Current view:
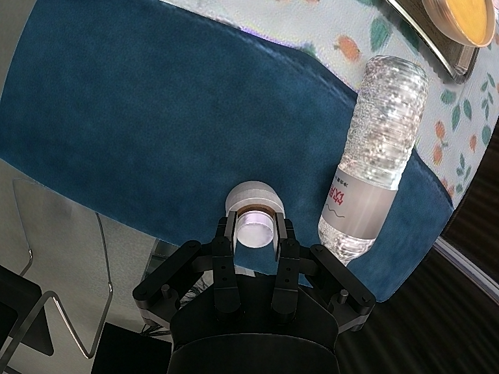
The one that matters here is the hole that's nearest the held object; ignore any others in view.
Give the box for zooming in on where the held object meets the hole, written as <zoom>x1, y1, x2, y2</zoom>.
<zoom>210, 170, 310, 270</zoom>
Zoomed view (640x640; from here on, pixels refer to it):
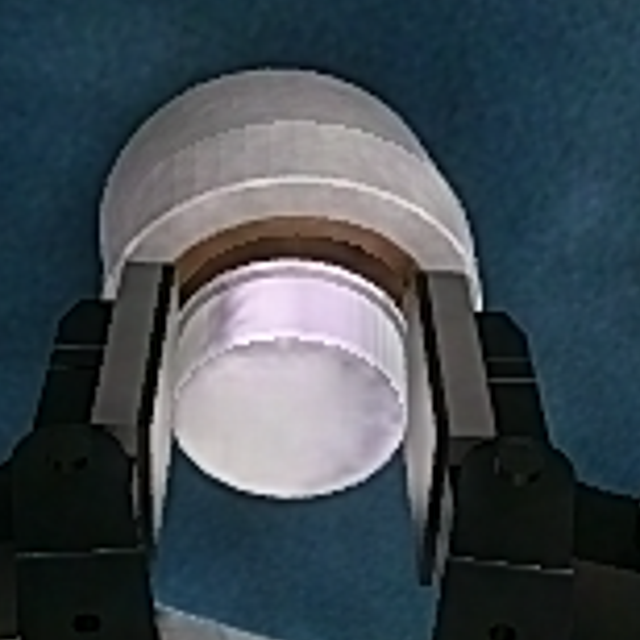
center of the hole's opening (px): (292, 325)
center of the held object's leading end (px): (290, 349)
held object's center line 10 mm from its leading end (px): (289, 402)
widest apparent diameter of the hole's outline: 244 px
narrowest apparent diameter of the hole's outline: 171 px
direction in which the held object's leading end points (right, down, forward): [0.04, -0.57, 0.82]
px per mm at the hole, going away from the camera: 5.2
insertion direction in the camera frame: [-0.02, -0.61, 0.79]
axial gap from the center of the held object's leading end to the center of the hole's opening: 6.0 mm
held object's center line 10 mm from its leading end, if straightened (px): (293, 405)
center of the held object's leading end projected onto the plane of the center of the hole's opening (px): (289, 316)
